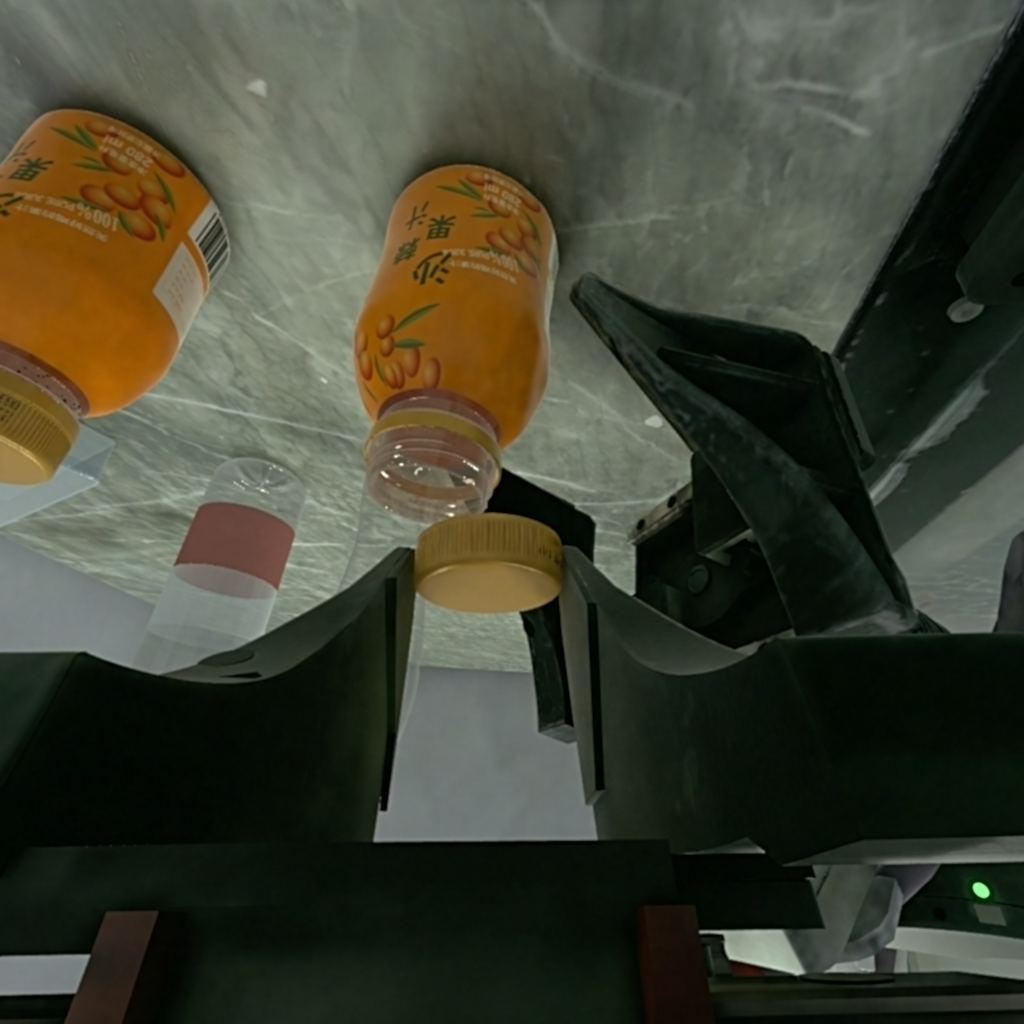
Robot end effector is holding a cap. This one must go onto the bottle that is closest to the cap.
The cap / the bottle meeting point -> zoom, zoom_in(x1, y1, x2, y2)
zoom_in(280, 290, 700, 710)
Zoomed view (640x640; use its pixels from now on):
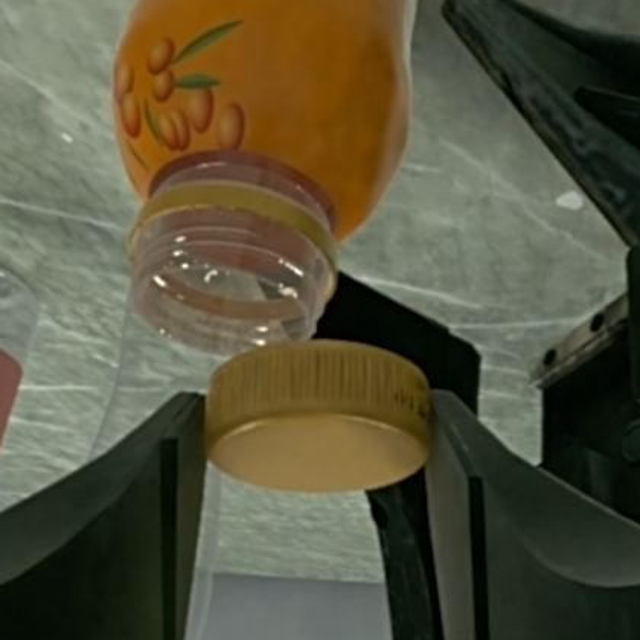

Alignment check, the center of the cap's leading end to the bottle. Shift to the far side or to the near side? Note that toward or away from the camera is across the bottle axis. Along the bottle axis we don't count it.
near side

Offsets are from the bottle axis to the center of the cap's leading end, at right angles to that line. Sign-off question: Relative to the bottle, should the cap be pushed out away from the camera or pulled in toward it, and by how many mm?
In toward the camera, 0.9 mm

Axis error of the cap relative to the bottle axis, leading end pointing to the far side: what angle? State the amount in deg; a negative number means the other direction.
2
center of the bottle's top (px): (224, 316)
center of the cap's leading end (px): (318, 393)
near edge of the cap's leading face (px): (333, 340)
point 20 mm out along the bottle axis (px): (205, 414)
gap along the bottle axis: 12.5 mm
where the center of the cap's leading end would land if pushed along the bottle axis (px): (325, 334)
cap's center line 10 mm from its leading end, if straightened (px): (312, 444)
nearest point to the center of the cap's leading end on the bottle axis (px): (212, 375)
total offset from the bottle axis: 19.4 mm
